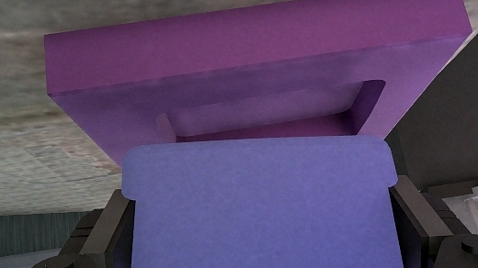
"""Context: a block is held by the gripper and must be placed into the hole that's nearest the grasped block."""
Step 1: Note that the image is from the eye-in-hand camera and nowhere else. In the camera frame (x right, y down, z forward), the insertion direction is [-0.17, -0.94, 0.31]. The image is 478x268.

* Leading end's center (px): x=259, y=189
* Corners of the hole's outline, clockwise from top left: x=151, y=112, x=395, y=75, x=354, y=138, x=180, y=166
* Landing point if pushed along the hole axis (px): x=246, y=114
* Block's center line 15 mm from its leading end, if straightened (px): x=267, y=238
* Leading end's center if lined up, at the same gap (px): x=283, y=195
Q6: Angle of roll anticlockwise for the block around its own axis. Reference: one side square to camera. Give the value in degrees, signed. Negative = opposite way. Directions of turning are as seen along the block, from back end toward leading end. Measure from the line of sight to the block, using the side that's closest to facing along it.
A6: -1
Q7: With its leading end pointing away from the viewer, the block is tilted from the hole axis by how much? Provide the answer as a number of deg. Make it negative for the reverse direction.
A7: 14
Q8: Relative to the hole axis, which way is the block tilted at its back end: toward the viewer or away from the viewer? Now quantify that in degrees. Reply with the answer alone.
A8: 14° toward
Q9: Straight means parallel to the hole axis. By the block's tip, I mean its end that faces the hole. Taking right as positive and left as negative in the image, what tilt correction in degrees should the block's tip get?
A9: -6°
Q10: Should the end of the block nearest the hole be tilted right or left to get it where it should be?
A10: left
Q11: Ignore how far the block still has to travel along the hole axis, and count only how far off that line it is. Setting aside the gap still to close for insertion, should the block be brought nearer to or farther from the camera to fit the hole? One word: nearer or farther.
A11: farther
